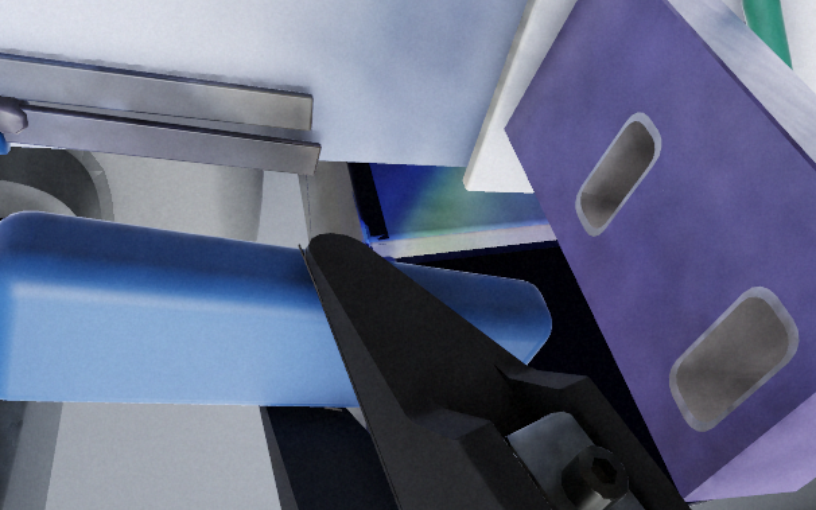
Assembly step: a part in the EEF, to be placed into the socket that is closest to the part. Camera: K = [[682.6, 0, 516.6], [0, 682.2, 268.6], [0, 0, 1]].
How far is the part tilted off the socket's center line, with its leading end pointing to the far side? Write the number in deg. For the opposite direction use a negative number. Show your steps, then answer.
If it were straight, the part would be seen about 56° from end-on
It's seen about 57° from end-on
Its rear end leans 57 - 56 = 1° to the far side, so its leading end points to the near side
So: -1
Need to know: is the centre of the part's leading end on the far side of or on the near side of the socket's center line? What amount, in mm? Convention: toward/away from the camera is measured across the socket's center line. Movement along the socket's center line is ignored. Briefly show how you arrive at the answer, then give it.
Leading end at (519, 347), socket at (728, 361)
Gap along the axis ≈ 31.6 mm
Pushed straight in, it lands at (663, 356)
Its miss has a component of 64.8 px to the far side
Scale that way ≈ 4.41 px/mm
Offset = 64.8 / 4.41 = 14.7 mm
So: far side, 14.7 mm
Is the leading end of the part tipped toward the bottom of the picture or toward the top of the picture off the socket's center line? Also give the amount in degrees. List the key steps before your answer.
Leading end at (519, 347)
50 mm back along its center line: (169, 319)
If it were straight, that would be at (168, 324)
The difference has a component of 5.5 px toward the top of the picture
At about 8.5 px/mm, that's 5.5 / 8.5 = 0.6 mm
Its rear end leans asin(0.6 / 50) = 1° that way, so its leading end points toward the bottom of the picture
So: down, 1 degree
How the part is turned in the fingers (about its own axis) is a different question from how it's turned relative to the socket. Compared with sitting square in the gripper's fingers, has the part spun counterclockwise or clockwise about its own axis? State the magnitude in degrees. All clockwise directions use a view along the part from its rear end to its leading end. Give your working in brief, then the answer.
Across its leading end, its midline runs from (511, 324) to (529, 372)
Square in the fingers, that would run from (511, 323) to (529, 372)
So it's rolled about 1° counterclockwise
So: counterclockwise, 1 degree
